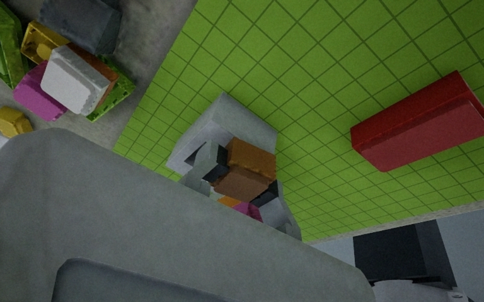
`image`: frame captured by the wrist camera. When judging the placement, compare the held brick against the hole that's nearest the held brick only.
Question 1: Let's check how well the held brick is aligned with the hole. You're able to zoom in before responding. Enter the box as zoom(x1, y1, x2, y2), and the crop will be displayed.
zoom(120, 40, 340, 260)
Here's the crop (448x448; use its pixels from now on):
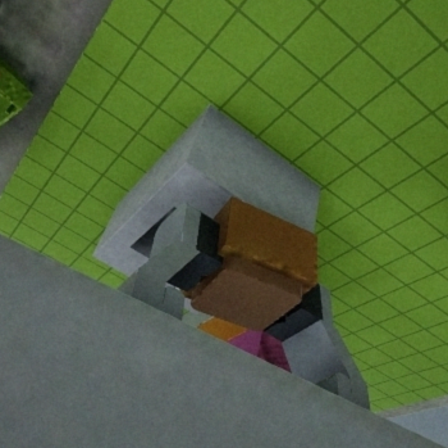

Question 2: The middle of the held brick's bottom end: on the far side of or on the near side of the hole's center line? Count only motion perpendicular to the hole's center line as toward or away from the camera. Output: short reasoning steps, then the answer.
Leading end at [250, 241], hole at [189, 251]
Gap along the axis ≈ 3.9 mm
Pushed straight in, it lands at [253, 232]
Its miss has a component of 36.8 px to the near side
Scale that way ≈ 1.73 px/mm
Offset = 36.8 / 1.73 = 21.3 mm
So: near side

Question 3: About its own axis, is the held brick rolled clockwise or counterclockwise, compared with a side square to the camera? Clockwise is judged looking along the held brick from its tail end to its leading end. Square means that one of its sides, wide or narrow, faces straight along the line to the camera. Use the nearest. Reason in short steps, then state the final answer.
Across its leading end, its midline runs from [208, 223] to [290, 258]
Square to the camera, that would run from [203, 237] to [298, 246]
So it's rolled about 27° clockwise
So: clockwise

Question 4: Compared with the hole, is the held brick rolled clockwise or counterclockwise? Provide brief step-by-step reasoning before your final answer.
Across its leading end, its midline runs from [208, 223] to [290, 258]
Matched to the hole, that would run from [211, 220] to [286, 261]
So it's rolled about 7° counterclockwise
So: counterclockwise

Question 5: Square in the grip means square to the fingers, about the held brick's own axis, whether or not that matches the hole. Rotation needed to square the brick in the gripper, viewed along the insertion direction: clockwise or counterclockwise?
Clockwise

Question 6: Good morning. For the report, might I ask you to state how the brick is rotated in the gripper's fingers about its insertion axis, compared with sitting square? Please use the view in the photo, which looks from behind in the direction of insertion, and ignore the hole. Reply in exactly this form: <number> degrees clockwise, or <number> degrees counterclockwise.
10 degrees counterclockwise

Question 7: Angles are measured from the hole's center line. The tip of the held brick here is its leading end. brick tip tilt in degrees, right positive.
-7

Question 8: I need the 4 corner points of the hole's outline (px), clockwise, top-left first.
[129, 247], [174, 206], [252, 256], [201, 289]

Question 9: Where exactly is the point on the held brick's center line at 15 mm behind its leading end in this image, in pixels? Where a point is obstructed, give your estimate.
[247, 279]

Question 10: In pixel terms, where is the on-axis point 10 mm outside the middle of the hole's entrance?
[181, 273]

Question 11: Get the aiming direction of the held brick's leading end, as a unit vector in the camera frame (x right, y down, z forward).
[0.08, -0.76, 0.65]

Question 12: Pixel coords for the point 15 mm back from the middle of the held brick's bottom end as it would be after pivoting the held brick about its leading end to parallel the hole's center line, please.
[241, 278]

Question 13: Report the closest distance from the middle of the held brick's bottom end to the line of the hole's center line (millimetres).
28.9
